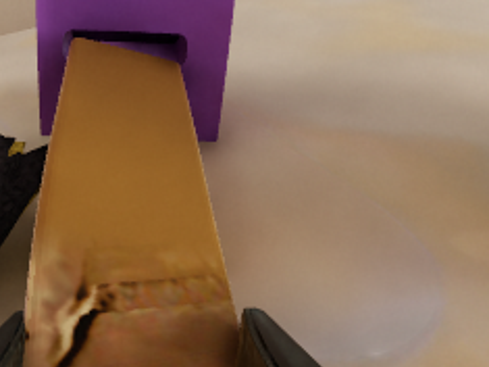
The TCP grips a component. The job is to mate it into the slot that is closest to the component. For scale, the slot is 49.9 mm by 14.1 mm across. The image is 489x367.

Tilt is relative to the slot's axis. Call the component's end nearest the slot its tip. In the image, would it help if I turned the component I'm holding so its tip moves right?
Yes
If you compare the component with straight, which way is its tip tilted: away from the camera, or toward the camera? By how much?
Toward the camera, 7 degrees
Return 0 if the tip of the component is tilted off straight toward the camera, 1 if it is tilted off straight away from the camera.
0
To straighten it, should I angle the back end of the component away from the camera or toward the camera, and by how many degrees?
Toward the camera, 7 degrees
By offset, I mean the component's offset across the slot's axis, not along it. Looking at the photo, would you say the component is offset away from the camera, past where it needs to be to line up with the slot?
Yes
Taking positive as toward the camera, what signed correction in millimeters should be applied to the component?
+2.9 mm
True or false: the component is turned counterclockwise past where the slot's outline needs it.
False
